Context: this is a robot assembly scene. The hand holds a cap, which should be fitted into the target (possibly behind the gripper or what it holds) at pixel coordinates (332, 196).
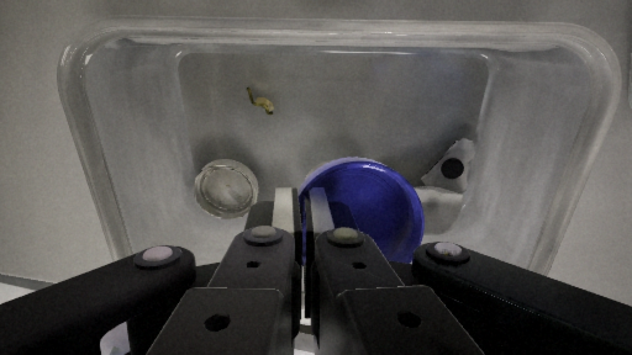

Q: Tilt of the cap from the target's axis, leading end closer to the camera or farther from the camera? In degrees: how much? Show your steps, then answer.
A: Leading end at (351, 216)
10 mm back along its center line: (357, 226)
If it were straight, that would be at (354, 235)
The difference has a component of 7.6 px closer to the camera
At about 2.67 px/mm, that's 7.6 / 2.67 = 2.8 mm
Its rear end leans asin(2.8 / 10) = 16° that way, so its leading end points farther from the camera
Answer: Farther, 16°

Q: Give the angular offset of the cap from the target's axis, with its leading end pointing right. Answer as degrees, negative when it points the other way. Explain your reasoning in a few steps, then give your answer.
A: Leading end at (351, 216)
10 mm back along its center line: (357, 226)
If it were straight, that would be at (354, 235)
The difference has a component of 3.9 px right
At about 3.33 px/mm, that's 3.9 / 3.33 = 1.2 mm
Its rear end leans asin(1.2 / 10) = 7° that way, so its leading end points left
Answer: -7

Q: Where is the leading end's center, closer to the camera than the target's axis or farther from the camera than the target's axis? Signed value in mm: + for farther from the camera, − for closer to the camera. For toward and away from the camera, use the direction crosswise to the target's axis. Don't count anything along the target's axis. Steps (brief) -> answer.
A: Leading end at (351, 216), target at (332, 196)
Gap along the axis ≈ 10.5 mm
Pushed straight in, it lands at (349, 199)
Its miss has a component of 4.9 px farther from the camera
Scale that way ≈ 2.42 px/mm
Offset = 4.9 / 2.42 = 2.0 mm
Answer: 2.0
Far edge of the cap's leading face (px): (358, 272)
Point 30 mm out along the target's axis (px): (334, 252)
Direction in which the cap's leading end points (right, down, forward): [-0.07, -0.19, 0.98]
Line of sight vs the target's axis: 31°
